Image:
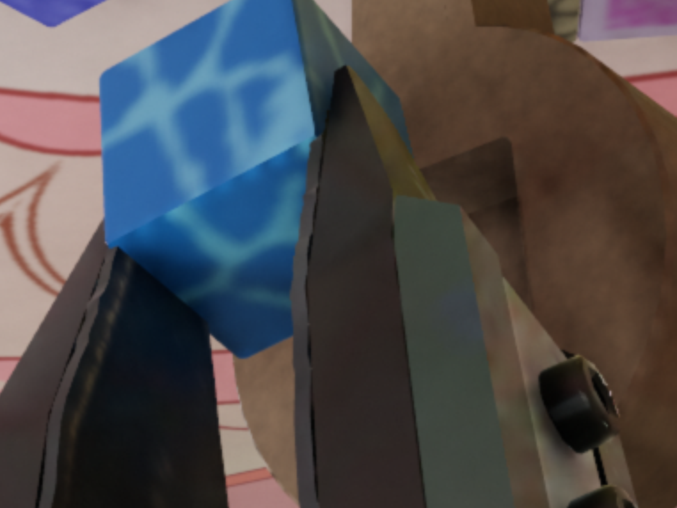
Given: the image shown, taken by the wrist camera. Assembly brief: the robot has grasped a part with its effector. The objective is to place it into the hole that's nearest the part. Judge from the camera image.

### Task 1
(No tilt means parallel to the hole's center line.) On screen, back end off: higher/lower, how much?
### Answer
Higher, 13°
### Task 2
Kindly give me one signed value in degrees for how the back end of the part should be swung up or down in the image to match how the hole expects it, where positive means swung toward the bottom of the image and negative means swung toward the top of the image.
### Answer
+13°
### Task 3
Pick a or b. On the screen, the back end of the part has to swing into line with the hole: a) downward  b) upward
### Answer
a
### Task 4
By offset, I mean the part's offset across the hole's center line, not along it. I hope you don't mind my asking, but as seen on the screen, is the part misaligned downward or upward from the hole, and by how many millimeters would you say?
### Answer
Downward, 0.9 mm
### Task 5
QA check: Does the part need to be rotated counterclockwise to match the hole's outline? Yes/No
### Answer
No
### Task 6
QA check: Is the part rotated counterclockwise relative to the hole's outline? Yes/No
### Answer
Yes
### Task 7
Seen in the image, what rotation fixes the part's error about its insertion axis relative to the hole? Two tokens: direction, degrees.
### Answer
clockwise 13
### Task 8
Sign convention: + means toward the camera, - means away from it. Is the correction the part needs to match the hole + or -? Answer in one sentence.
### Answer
The correction is -.
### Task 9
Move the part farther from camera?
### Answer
Yes
